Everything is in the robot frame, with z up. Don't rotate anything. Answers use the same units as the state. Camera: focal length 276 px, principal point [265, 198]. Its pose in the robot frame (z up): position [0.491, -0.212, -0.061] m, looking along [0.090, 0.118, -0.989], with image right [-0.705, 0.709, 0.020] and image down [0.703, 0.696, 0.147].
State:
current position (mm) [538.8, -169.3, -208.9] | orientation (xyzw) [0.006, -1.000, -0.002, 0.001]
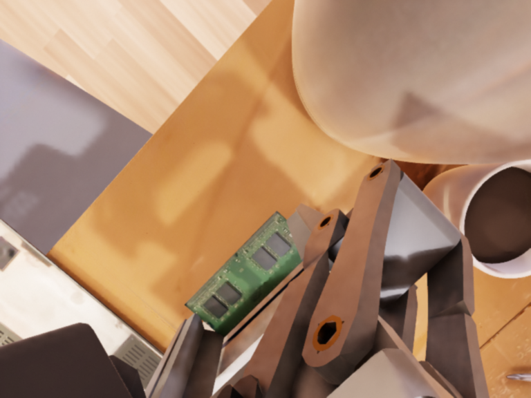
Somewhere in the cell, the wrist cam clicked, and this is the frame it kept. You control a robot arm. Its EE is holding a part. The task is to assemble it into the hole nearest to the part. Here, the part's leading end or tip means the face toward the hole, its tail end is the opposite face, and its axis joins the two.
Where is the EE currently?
[538.8, -169.3, -208.9]
